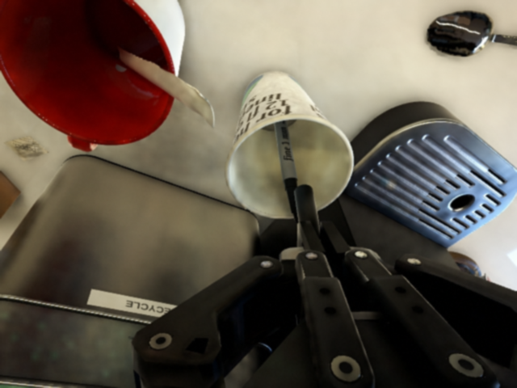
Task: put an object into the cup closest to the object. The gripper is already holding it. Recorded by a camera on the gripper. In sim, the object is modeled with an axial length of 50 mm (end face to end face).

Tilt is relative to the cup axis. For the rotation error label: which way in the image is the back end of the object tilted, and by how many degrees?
Left, 3°
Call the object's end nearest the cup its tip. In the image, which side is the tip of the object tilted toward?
Right
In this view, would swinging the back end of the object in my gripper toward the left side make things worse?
Yes
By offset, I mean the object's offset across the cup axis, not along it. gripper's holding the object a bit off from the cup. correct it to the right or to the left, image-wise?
to the left
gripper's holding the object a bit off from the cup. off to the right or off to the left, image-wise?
to the right
